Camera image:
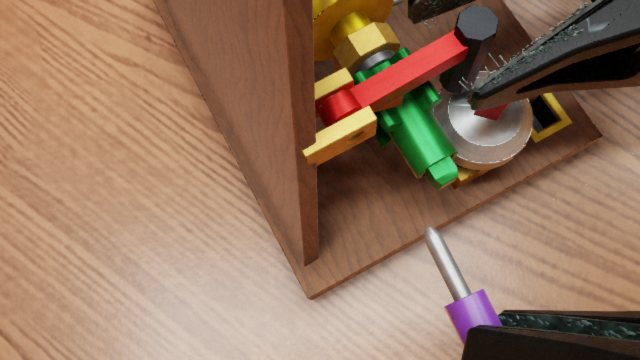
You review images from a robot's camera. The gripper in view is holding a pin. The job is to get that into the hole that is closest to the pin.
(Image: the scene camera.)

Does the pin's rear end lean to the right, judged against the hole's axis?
No
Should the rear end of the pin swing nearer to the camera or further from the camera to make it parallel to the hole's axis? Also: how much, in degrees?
3° further
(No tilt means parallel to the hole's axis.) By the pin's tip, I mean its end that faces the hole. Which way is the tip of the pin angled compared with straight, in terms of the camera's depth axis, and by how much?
Away from the camera, 3°
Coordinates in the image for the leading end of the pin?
(427, 227)
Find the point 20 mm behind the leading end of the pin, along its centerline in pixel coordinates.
(455, 283)
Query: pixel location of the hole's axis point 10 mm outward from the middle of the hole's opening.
(371, 161)
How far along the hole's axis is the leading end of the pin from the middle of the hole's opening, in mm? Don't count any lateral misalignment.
40 mm
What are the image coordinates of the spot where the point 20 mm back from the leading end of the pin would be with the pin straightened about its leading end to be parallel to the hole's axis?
(460, 280)
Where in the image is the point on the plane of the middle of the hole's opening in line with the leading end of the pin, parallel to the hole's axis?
(368, 130)
